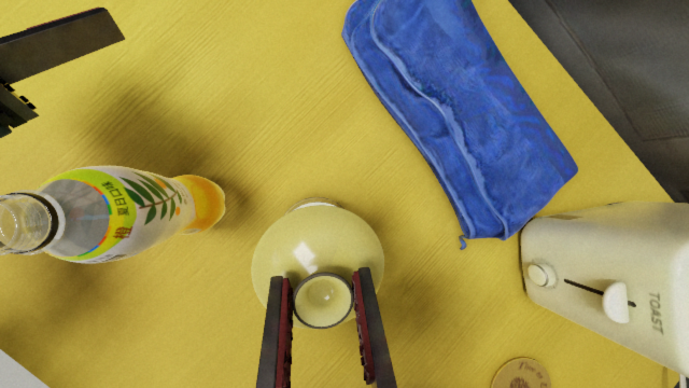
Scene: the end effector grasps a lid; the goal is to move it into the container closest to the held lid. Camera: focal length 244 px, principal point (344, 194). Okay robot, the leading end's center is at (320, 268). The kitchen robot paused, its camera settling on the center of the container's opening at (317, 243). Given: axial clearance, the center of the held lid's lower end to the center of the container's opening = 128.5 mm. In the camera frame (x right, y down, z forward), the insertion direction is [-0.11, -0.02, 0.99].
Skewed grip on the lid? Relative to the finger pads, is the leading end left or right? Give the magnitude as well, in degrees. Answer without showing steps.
3 degrees left
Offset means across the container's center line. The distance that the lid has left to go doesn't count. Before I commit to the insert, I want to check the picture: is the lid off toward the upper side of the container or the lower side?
It's off toward the upper side in the picture.
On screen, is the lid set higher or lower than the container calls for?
higher
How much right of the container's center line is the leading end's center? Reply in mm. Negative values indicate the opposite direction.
0.9
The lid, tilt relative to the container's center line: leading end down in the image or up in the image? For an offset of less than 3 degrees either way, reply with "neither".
Up
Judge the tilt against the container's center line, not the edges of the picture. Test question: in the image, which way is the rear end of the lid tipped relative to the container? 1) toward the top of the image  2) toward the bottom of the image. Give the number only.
2
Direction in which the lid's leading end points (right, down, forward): [-0.14, -0.17, 0.97]
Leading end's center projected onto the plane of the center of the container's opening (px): (318, 230)
